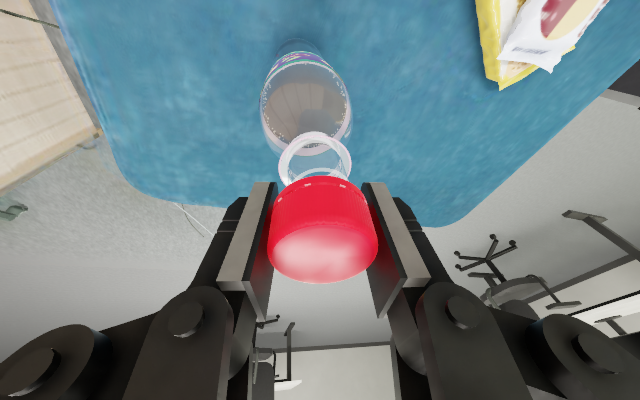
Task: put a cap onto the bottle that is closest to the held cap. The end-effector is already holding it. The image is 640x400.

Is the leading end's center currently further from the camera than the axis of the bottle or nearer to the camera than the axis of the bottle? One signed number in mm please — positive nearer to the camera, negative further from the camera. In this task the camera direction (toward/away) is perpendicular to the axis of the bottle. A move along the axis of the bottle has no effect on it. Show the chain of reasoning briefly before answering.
Leading end at (320, 214), bottle at (319, 194)
Gap along the axis ≈ 14.5 mm
Pushed straight on, it lands at (316, 186)
Its miss has a component of 8.3 px nearer to the camera
Scale that way ≈ 1.95 px/mm
Offset = 8.3 / 1.95 = 4.3 mm
So: 4.3
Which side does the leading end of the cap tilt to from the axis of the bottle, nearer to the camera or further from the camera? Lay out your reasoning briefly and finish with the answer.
If it were straight, the cap would be seen about 48° from end-on
It's seen about 45° from end-on
Its tail end leans 48 - 45 = 3° nearer to the camera, so its leading end points further from the camera
So: Further
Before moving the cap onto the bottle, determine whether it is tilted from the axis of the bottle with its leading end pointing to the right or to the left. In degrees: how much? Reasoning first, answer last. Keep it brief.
Leading end at (320, 214)
10 mm back along its center line: (322, 238)
If it were straight, that would be at (324, 239)
The difference has a component of 2.0 px to the left
At about 3.43 px/mm, that's 2.0 / 3.43 = 0.6 mm
Its tail end leans asin(0.6 / 10) = 3° that way, so its leading end points to the right
So: Right, 3°
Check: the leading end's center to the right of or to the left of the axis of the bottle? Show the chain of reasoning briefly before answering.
Leading end at (320, 214), bottle at (319, 194)
Gap along the axis ≈ 14.5 mm
Pushed straight on, it lands at (316, 186)
Its miss has a component of 2.3 px to the left
Scale that way ≈ 2.58 px/mm
Offset = 2.3 / 2.58 = 0.9 mm
So: Left
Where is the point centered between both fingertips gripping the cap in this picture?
(319, 213)
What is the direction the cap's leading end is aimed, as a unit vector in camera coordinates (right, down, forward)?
[-0.05, -0.65, 0.76]
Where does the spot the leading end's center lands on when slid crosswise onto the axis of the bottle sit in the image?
(324, 222)
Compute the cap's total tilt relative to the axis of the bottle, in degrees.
5°
